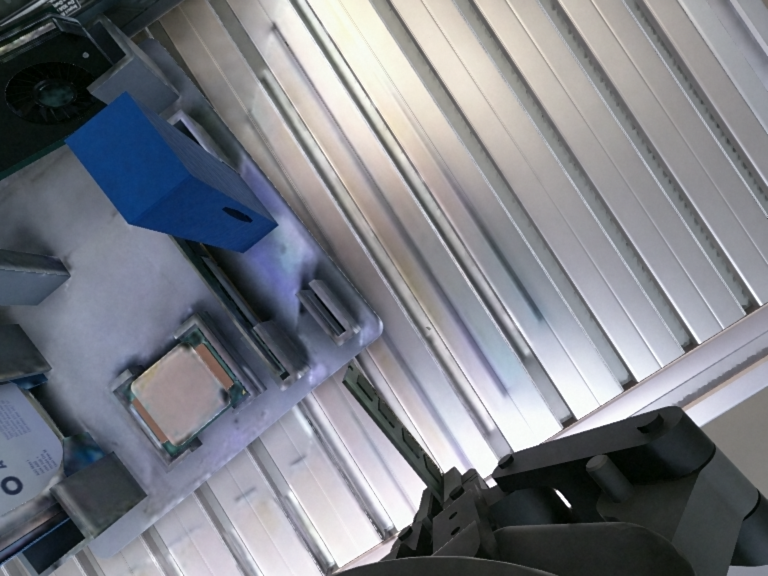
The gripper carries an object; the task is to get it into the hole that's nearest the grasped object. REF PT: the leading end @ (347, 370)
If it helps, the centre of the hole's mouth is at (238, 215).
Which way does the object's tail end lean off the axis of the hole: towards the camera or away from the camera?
away

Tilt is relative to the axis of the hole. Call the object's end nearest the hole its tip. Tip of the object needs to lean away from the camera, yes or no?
Yes
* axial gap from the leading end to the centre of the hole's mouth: 82.5 mm

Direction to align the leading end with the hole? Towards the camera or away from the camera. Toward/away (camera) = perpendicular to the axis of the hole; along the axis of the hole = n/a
away
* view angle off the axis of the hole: 68.2°
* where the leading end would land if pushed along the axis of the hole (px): (218, 204)
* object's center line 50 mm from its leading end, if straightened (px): (427, 473)
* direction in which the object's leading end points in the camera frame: [-0.63, -0.78, -0.03]
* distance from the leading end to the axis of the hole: 20.9 mm
